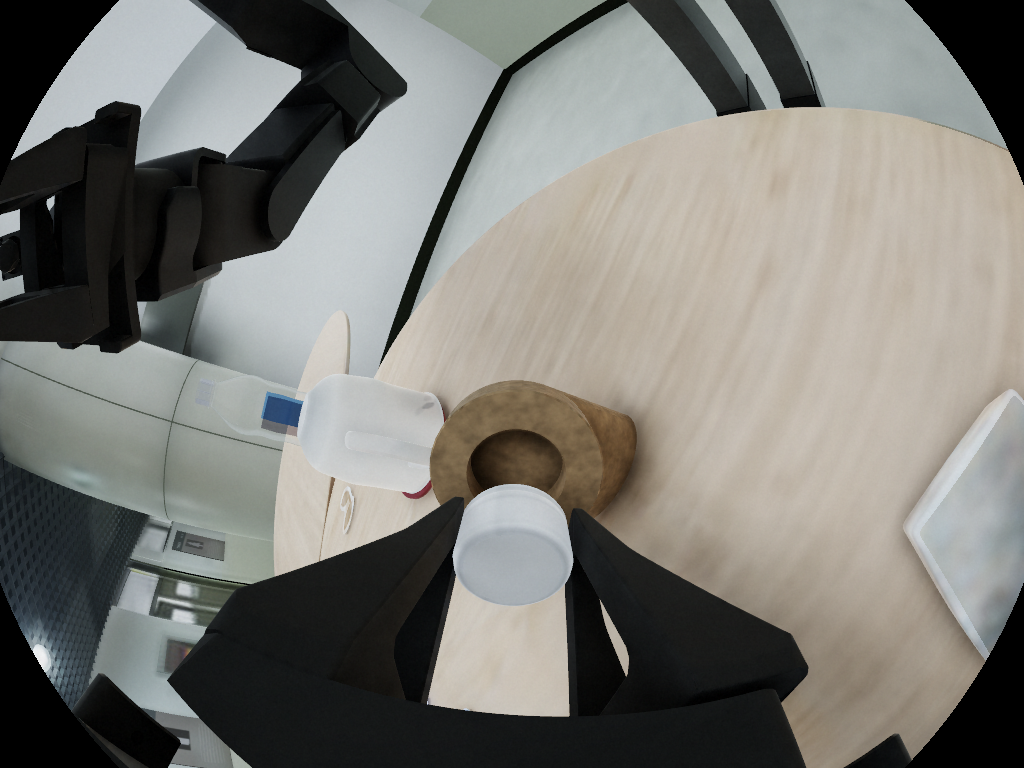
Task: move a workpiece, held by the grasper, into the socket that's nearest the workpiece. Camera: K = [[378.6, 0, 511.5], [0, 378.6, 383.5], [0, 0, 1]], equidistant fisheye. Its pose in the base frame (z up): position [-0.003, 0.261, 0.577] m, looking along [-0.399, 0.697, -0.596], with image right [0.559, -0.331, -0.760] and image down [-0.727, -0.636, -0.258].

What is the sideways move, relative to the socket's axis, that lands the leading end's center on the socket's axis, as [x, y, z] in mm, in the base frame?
[6.6, 3.7, 2.7]

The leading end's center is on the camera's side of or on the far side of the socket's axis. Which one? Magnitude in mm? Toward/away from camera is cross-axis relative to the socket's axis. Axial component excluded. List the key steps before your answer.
Leading end at (513, 523), socket at (516, 476)
Gap along the axis ≈ 18.1 mm
Pushed straight in, it lands at (514, 496)
Its miss has a component of 20.2 px away from the camera
Scale that way ≈ 2.51 px/mm
Offset = 20.2 / 2.51 = 8.0 mm
Final answer: far side, 8.0 mm

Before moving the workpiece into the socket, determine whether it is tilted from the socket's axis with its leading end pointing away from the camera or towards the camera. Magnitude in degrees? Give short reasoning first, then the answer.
Leading end at (513, 523)
20 mm back along its center line: (512, 567)
If it were straight, that would be at (512, 563)
The difference has a component of 4.0 px away from the camera
At about 2.8 px/mm, that's 4.0 / 2.8 = 1.4 mm
Its tail end leans asin(1.4 / 20) = 4° that way, so its leading end points towards the camera
Final answer: towards, 4°

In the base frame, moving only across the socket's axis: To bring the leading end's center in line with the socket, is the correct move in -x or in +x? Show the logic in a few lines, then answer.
Move right ≈ 0.2 mm, along [0.54, -0.36, -0.76]
Move away from the camera ≈ -8.0 mm, along [-0.81, -0.47, -0.36]
x: 0.2 × 0.54 + -8.0 × -0.81 = 6.6 mm
Final answer: +x

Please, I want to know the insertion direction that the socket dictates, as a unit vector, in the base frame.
[-0.23, 0.80, -0.55]
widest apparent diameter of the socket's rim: 100 px
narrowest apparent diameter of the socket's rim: 89 px
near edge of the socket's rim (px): (517, 429)
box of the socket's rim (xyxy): [466, 429, 565, 518]
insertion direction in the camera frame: [0.02, -0.20, 0.98]
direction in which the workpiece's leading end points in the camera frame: [0.02, -0.27, 0.96]
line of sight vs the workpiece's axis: 37°
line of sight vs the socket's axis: 26°
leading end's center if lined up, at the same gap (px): (515, 502)
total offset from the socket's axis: 8.0 mm
